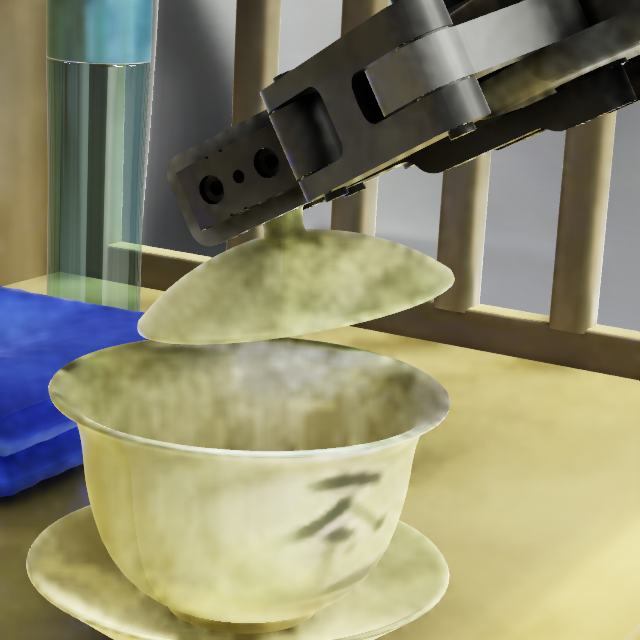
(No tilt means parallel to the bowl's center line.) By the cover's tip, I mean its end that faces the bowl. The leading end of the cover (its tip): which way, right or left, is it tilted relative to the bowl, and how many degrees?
Right, 12°
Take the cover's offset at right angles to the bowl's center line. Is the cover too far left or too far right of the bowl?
right
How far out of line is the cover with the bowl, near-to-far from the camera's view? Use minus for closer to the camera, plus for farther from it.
+19.2 mm
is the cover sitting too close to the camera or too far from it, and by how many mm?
too far from the camera, 19.2 mm
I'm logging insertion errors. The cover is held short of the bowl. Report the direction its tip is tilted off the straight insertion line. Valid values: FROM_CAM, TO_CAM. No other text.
TO_CAM
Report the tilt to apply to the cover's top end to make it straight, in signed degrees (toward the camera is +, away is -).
+2°
